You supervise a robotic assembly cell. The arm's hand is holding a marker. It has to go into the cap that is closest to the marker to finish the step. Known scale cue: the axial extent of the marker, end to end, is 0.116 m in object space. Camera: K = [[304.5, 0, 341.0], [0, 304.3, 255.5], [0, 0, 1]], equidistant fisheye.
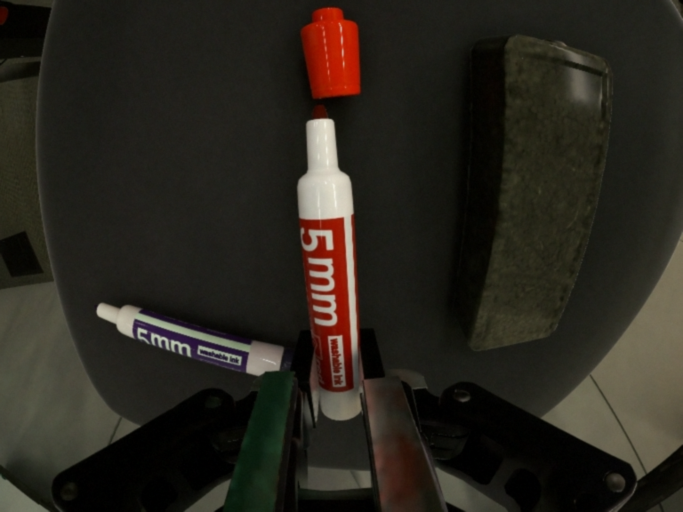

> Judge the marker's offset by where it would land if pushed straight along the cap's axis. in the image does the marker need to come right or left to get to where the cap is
right

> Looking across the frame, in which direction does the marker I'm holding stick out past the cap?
To the left.

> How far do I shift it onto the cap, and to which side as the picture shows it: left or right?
5.9 mm to the right

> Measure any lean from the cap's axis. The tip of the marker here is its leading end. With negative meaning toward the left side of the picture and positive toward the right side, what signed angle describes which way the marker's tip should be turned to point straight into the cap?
-3°

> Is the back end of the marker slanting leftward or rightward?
It slants leftward.

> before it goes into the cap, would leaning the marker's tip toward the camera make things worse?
no

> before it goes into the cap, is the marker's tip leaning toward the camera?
no

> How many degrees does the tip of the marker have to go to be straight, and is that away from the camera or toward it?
12°, toward the camera
